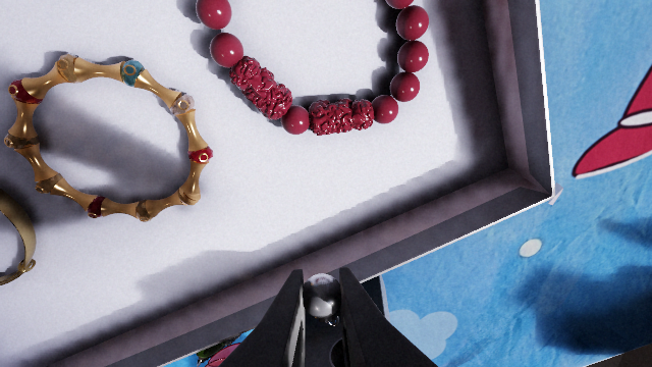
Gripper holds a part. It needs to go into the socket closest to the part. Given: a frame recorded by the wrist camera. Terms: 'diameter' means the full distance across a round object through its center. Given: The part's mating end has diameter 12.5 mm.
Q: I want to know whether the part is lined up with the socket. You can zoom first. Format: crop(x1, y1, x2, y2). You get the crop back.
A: crop(270, 217, 420, 367)
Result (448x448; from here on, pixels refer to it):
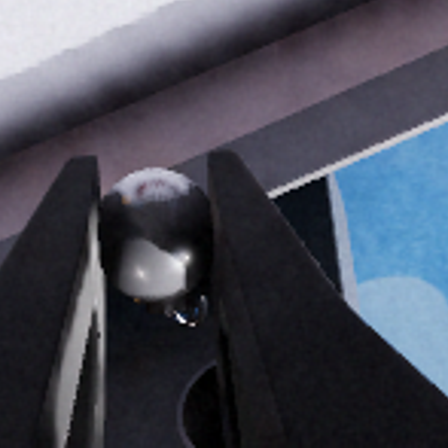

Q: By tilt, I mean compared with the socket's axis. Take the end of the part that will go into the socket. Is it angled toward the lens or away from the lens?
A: Away from the lens

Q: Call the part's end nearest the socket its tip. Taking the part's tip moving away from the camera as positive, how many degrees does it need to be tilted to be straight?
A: -4°

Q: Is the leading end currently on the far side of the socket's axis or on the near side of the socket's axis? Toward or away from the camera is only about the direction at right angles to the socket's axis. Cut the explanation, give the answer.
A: near side

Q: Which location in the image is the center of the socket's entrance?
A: [232, 406]

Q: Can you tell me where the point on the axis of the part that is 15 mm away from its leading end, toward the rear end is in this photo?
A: [158, 241]

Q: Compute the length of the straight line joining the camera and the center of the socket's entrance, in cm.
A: 15.2 cm

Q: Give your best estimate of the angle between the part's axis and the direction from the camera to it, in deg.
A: 37

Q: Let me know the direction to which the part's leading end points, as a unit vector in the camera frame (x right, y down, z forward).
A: [0.26, 0.82, 0.51]

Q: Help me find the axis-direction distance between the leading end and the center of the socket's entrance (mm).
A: 28.8

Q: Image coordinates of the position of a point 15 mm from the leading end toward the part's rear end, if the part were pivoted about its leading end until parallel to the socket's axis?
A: [154, 234]
